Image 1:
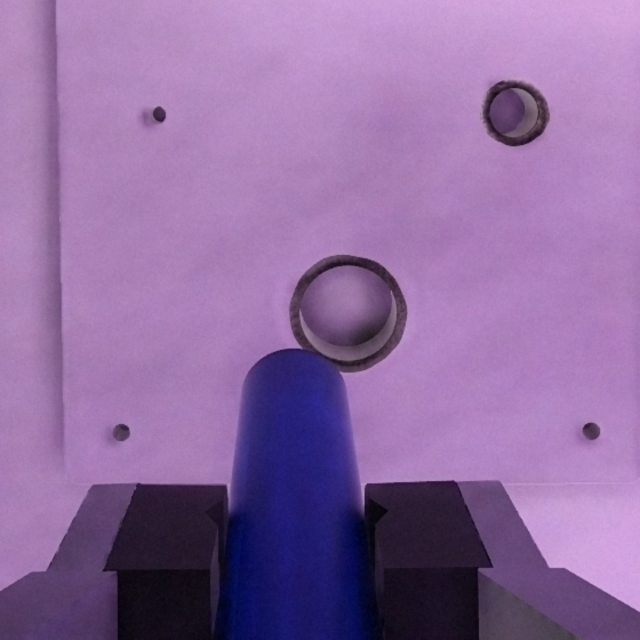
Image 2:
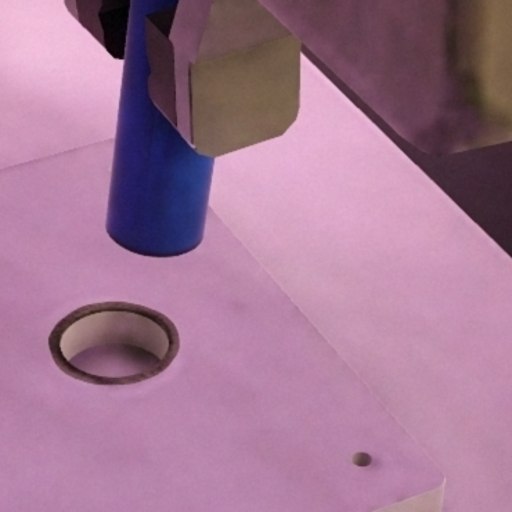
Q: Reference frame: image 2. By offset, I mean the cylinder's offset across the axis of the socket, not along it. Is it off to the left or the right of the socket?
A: right
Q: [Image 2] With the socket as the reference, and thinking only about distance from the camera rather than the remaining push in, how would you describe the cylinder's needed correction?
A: Further from the camera
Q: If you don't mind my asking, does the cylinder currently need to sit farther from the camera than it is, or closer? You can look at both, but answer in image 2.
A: farther
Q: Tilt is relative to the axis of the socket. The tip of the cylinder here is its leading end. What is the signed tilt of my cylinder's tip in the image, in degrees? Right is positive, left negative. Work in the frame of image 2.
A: -6°
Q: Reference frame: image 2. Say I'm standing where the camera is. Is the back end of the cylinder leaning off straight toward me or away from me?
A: Away
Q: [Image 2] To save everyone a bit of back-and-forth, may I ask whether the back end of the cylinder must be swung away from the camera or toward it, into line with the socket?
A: Toward
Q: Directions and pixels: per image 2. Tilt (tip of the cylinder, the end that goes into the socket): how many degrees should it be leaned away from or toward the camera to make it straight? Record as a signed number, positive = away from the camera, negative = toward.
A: 4°
